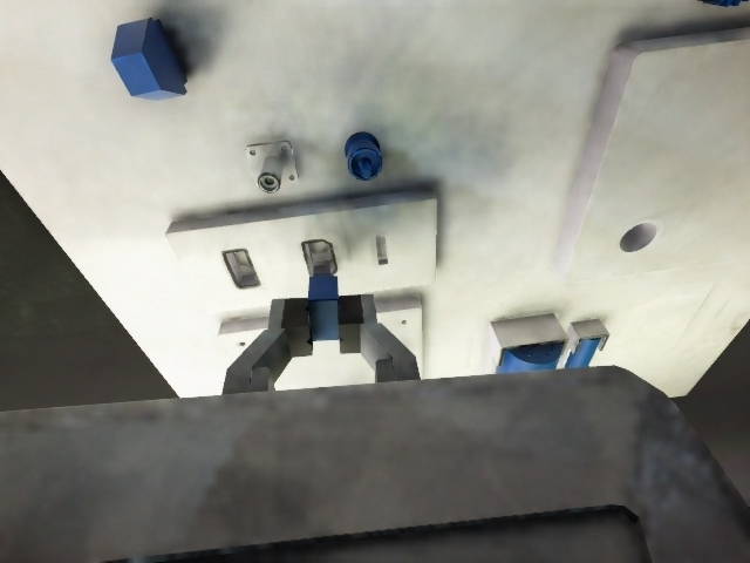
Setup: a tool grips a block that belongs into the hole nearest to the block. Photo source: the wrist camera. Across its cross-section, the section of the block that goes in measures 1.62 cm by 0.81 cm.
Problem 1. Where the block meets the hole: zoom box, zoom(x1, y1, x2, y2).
zoom(250, 210, 410, 370)
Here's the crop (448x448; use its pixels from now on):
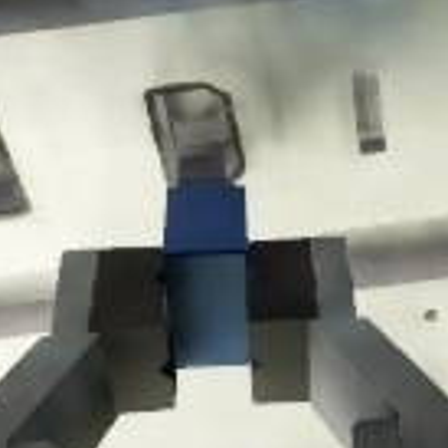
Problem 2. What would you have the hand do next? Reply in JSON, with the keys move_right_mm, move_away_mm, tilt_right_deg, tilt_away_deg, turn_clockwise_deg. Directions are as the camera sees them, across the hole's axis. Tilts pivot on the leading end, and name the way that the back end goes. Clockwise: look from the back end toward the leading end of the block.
{"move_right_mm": -2.0, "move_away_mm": -5.2, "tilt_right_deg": 0, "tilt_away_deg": 9, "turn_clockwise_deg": -7}
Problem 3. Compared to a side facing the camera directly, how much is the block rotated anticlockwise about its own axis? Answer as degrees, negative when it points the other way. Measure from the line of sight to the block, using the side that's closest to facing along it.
3
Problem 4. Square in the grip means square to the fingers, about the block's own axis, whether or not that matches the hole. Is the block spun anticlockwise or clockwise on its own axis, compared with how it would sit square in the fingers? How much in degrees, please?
1° clockwise
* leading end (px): (210, 221)
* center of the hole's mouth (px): (197, 140)
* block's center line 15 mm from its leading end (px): (209, 277)
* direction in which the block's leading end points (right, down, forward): [-0.11, -0.54, 0.83]
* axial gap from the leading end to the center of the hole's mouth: 14.1 mm
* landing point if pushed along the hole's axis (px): (209, 164)
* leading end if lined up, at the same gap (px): (197, 196)
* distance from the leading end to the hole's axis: 5.6 mm
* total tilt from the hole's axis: 9°
